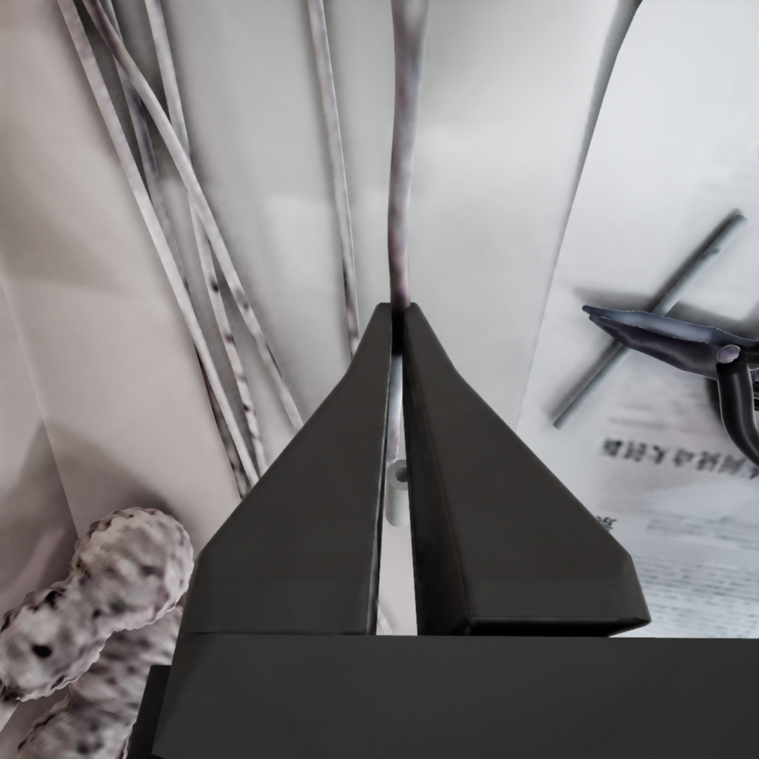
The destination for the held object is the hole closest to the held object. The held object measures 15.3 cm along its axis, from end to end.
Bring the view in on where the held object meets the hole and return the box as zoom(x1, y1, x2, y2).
zoom(350, 410, 450, 510)
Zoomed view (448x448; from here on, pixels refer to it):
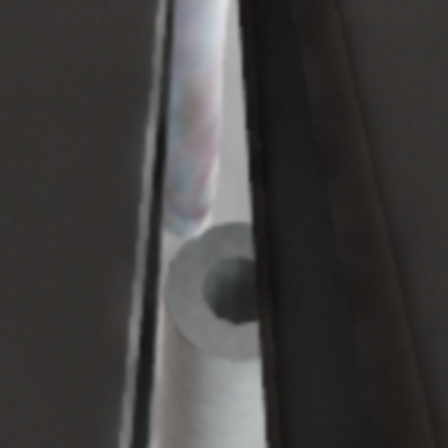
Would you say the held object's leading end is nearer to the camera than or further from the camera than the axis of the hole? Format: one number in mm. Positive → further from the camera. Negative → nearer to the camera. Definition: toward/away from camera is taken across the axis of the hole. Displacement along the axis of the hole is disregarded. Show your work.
Leading end at (184, 215), hole at (239, 290)
Gap along the axis ≈ 2.1 mm
Pushed straight in, it lands at (184, 225)
Its miss has a component of 59.2 px further from the camera
Scale that way ≈ 10.66 px/mm
Offset = 59.2 / 10.66 = 5.6 mm
=> +5.6
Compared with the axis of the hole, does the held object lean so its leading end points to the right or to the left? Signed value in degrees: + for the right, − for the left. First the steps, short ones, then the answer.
Leading end at (184, 215)
30 mm back along its center line: (188, 36)
If it were straight, that would be at (193, 39)
The difference has a component of 5.5 px to the left
At about 13.38 px/mm, that's 5.5 / 13.38 = 0.4 mm
Its rear end leans asin(0.4 / 30) = 1° that way, so its leading end points to the right
=> +1
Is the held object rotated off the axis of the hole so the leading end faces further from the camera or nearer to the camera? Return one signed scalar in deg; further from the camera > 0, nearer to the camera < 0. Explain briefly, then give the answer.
If it were straight, the held object would be seen about 26° from end-on
It's seen about 26° from end-on
Its rear end leans 26 - 26 = 0°
=> 0
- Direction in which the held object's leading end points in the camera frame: [0.01, 0.59, 0.81]
